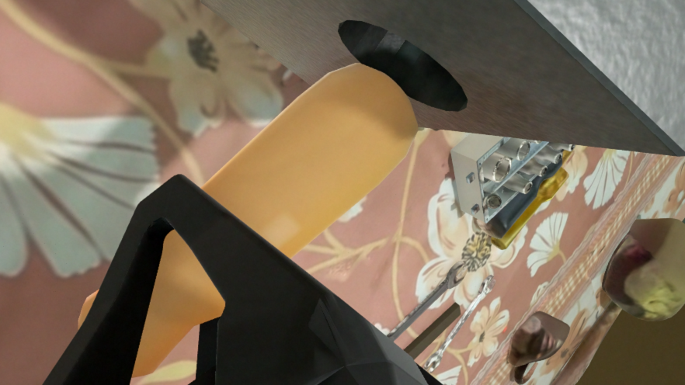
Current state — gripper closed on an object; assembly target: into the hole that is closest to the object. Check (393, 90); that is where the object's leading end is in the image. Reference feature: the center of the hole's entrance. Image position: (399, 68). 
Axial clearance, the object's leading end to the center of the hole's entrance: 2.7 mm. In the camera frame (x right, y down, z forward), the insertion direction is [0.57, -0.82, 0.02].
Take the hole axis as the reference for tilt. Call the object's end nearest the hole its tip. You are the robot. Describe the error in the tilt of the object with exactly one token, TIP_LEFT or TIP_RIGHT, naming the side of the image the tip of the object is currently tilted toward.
TIP_RIGHT
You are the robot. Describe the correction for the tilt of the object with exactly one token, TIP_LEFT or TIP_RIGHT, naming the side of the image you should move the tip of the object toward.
TIP_LEFT
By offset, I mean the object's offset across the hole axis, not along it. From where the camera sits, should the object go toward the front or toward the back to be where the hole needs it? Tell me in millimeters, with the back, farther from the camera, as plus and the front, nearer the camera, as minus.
-8 mm
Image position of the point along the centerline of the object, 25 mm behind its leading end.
(319, 157)
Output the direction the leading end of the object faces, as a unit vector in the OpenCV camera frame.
[0.74, -0.67, -0.01]
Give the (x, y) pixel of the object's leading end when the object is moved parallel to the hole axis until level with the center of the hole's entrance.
(399, 81)
